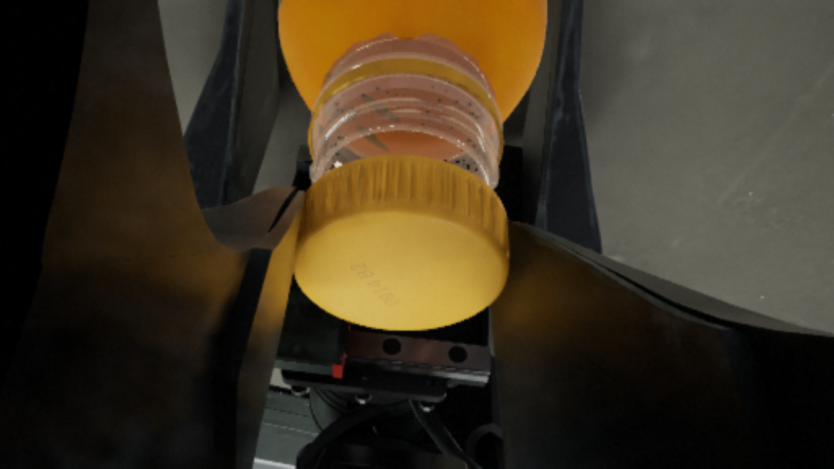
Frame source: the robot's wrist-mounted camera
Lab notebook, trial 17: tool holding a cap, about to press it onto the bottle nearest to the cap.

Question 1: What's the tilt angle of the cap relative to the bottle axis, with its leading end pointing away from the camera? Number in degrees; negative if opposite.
-1
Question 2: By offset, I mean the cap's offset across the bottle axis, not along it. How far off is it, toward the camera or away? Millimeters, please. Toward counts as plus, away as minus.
-5 mm
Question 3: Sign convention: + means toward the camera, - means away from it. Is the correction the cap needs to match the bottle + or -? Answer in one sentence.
The correction is +.
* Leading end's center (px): (402, 227)
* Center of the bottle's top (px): (403, 192)
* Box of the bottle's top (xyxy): [313, 124, 493, 246]
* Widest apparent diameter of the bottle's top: 181 px
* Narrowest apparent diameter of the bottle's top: 121 px
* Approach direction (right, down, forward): [0.03, -0.78, 0.63]
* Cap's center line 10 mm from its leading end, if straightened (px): (400, 269)
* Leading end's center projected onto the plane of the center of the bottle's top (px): (403, 209)
